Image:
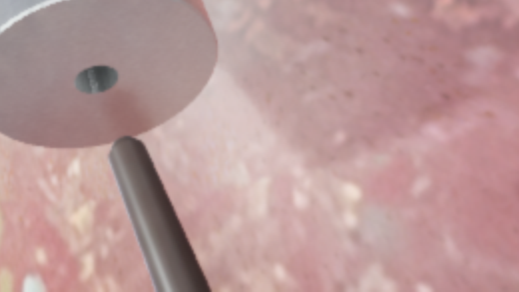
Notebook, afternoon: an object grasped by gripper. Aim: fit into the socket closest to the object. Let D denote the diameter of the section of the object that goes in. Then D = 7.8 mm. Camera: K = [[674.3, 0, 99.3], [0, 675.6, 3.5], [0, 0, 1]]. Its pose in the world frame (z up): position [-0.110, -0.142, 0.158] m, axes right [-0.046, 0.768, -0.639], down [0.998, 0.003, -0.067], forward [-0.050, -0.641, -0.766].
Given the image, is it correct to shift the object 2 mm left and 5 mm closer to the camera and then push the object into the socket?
No. That move goes the wrong way. Tilt the object's back end 8° left and 2° farther from the camera, pivoting on its leading end. Shift the object 2 mm left and 5 mm farther from the camera. Then push it straight in.
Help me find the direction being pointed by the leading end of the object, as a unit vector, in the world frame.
[-0.67, -0.68, -0.30]
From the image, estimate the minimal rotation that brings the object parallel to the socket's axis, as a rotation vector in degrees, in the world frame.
[4, -1, -7]
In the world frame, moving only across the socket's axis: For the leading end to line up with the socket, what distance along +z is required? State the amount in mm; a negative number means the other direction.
-2
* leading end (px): [123, 143]
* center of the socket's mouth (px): [96, 79]
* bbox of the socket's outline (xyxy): [74, 65, 118, 93]
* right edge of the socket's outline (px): [118, 74]
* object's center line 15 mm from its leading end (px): [154, 220]
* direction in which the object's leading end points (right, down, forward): [-0.30, -0.65, 0.69]
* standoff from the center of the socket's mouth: 18 mm
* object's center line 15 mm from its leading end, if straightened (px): [142, 225]
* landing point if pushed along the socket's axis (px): [104, 62]
